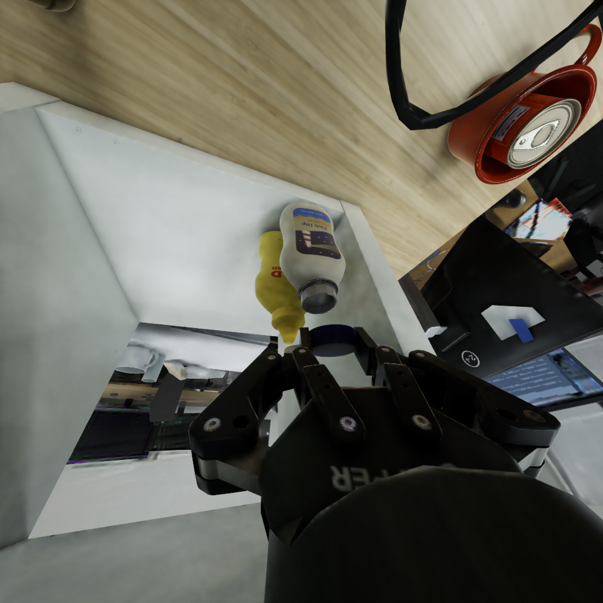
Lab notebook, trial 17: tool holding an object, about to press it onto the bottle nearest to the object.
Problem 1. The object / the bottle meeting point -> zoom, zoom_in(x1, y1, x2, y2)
zoom_in(270, 260, 380, 370)
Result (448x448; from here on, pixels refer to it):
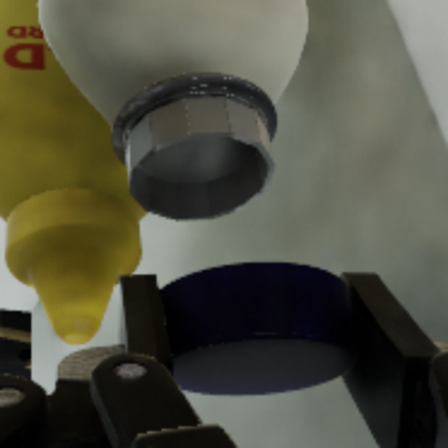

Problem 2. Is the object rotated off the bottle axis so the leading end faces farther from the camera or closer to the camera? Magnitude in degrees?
7 degrees closer

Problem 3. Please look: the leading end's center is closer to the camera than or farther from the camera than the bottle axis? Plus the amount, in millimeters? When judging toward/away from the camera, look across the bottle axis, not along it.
3 mm closer

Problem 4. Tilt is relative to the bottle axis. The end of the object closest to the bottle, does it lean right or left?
It leans right.

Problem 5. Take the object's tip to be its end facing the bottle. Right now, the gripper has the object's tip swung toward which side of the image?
Right

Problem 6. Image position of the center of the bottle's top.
(201, 180)

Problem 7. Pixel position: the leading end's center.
(247, 301)

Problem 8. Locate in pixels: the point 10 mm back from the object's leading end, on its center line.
(253, 349)

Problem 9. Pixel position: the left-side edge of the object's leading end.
(150, 309)

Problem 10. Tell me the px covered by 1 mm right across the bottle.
4.3

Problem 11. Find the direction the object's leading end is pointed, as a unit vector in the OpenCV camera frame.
[-0.02, -0.86, 0.51]

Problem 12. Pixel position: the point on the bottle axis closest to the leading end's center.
(223, 311)

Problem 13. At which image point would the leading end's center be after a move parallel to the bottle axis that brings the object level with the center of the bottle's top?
(223, 169)

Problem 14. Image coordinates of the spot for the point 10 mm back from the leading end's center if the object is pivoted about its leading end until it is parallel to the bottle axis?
(256, 346)

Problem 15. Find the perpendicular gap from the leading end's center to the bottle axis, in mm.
6
